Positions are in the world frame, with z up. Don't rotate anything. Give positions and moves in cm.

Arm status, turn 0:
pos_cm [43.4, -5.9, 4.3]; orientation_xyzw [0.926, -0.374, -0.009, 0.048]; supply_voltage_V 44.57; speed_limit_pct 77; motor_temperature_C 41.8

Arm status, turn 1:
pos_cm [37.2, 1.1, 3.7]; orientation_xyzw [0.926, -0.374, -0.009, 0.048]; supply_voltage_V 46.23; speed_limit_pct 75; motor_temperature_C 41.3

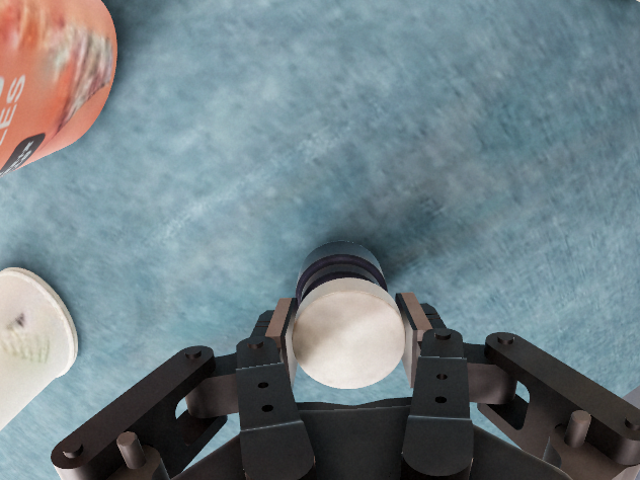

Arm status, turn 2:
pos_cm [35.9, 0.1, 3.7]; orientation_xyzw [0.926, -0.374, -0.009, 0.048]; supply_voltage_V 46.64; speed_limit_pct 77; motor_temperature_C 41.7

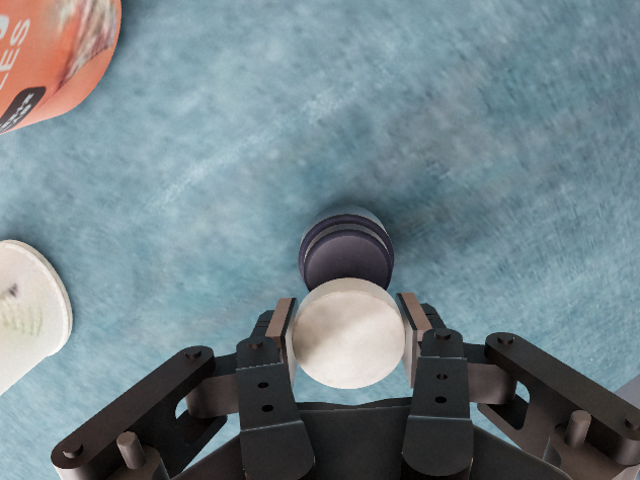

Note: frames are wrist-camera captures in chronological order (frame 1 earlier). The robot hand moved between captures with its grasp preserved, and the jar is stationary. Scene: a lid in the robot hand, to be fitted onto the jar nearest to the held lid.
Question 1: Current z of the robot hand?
3.7 cm
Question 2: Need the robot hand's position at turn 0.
[43.4, -5.9, 4.3]
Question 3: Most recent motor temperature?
41.7 C
